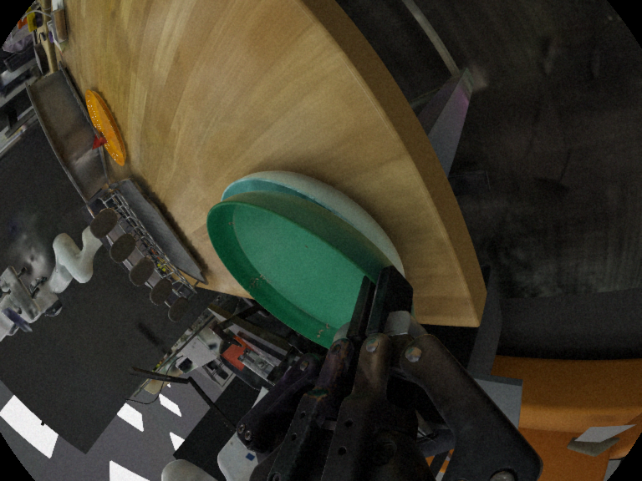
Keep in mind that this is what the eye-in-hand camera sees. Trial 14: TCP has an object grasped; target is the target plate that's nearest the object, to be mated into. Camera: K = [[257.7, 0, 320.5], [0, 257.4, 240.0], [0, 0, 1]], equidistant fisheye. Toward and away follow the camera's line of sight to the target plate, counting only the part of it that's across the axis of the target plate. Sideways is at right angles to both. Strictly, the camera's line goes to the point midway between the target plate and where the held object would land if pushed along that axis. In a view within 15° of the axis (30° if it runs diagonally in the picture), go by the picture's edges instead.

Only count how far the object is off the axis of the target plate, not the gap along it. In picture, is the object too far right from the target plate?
Yes

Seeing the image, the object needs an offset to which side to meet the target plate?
The left

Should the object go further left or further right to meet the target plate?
left

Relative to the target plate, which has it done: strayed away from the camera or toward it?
toward

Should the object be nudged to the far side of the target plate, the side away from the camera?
Yes

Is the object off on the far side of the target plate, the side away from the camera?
No
